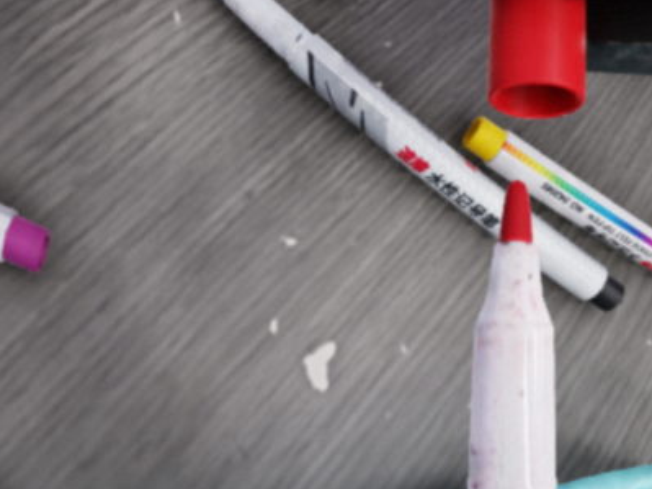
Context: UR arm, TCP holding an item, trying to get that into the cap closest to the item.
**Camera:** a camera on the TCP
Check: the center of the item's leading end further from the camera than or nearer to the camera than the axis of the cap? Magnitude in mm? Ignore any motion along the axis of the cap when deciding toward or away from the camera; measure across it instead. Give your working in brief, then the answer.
Leading end at [517, 180], cap at [536, 102]
Gap along the axis ≈ 8.4 mm
Pushed straight in, it lands at [519, 109]
Its miss has a component of 7.3 px further from the camera
Scale that way ≈ 3.41 px/mm
Offset = 7.3 / 3.41 = 2.1 mm
=> 2.1 mm further

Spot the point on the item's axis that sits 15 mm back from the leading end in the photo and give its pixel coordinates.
[514, 319]

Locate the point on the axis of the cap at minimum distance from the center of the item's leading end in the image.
[534, 175]
